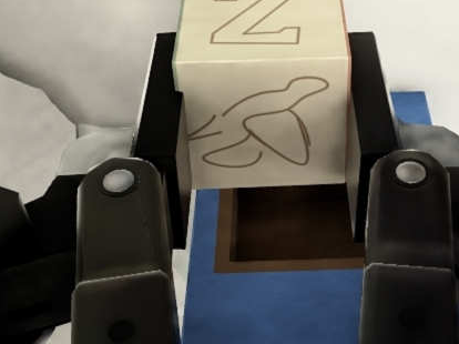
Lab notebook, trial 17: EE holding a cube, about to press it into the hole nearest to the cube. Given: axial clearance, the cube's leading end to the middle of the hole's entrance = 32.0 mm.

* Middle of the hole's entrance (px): [307, 202]
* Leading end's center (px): [267, 137]
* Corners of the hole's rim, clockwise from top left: [234, 154], [374, 151], [389, 256], [229, 262]
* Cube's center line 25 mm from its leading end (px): [263, 35]
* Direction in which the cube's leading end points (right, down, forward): [-0.02, 0.81, 0.59]
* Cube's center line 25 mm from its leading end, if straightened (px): [264, 36]
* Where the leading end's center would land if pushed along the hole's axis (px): [271, 242]
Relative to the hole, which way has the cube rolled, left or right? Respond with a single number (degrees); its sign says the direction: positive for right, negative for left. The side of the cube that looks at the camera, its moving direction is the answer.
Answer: +1
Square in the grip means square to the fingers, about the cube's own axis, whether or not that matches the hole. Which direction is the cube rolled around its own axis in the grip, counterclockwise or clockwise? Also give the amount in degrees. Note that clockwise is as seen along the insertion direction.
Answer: 0°
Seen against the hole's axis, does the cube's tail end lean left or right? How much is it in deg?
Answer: Left, 1°
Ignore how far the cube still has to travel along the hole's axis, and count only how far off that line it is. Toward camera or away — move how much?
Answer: 12.4 mm away from the camera.
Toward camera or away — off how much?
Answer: 12.4 mm toward the camera.
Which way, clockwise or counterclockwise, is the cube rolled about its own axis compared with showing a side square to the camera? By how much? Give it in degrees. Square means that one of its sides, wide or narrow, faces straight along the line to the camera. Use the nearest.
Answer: Clockwise, 1°
